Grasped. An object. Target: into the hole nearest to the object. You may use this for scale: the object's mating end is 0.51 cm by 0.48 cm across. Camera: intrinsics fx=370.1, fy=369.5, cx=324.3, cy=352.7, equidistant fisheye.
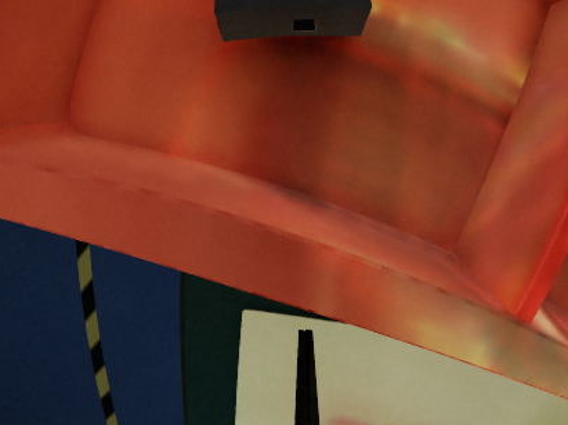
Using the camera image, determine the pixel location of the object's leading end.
[305, 329]
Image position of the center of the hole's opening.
[304, 25]
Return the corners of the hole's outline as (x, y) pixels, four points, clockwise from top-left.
[293, 20], [316, 19], [314, 30], [292, 31]
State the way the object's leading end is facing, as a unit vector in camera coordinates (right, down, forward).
[-0.01, -0.99, -0.13]
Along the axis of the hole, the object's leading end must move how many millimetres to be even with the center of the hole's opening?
95.3 mm
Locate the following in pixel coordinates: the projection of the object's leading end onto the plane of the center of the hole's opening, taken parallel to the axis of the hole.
[285, 25]
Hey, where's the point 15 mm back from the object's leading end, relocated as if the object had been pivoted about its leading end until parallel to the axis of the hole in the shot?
[309, 379]
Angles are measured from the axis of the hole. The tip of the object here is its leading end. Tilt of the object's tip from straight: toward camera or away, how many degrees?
Away, 8°
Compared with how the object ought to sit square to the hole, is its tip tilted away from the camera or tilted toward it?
Away from the camera
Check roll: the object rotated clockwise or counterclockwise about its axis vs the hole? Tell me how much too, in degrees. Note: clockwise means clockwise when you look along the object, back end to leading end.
Hard to tell from this view: somewhere between 32° clockwise and 5° counterclockwise. A closer look or another angle would help.
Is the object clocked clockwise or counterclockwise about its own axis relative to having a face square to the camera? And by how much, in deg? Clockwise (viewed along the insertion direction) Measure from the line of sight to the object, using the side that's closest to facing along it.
Can't tell exactly from this view: probably between 34° clockwise and 2° counterclockwise. A closer look or another angle would help.
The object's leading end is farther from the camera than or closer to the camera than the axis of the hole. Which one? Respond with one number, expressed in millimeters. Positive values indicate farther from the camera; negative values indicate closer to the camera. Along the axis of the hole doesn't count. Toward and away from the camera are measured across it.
-0.5
